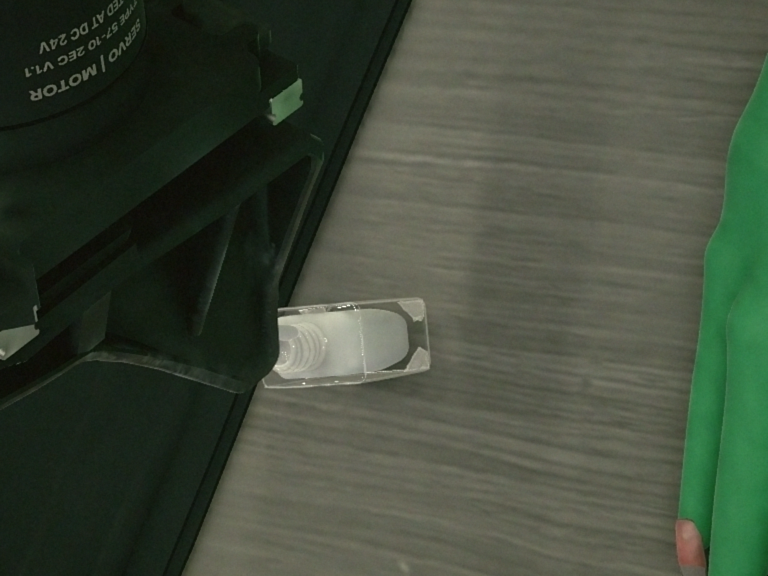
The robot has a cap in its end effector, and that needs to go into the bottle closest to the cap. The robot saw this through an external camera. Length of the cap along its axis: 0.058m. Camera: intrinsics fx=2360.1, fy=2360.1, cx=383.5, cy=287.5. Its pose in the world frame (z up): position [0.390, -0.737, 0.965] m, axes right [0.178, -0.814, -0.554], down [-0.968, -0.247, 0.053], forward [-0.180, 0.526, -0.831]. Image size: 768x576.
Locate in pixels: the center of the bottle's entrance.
x=278, y=350
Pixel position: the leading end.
x=295, y=333
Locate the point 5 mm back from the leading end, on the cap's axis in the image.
x=284, y=332
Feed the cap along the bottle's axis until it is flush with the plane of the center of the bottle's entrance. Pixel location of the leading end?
x=297, y=333
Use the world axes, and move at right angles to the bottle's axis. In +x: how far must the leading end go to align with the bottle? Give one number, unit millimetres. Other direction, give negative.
-5.5
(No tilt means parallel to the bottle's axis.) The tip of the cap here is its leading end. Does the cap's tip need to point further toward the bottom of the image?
No
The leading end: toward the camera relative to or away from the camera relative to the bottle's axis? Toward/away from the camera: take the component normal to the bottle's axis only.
Toward
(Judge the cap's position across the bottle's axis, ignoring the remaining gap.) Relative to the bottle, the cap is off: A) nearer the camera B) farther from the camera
A
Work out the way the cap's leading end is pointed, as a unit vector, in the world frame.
[-0.11, 0.00, -0.99]
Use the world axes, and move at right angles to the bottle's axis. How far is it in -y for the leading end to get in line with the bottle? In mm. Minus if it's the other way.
-4.7
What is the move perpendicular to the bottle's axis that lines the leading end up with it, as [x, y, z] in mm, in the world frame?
[-5.5, 4.7, 0.0]
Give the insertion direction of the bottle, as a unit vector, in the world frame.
[0.00, 0.00, -1.00]
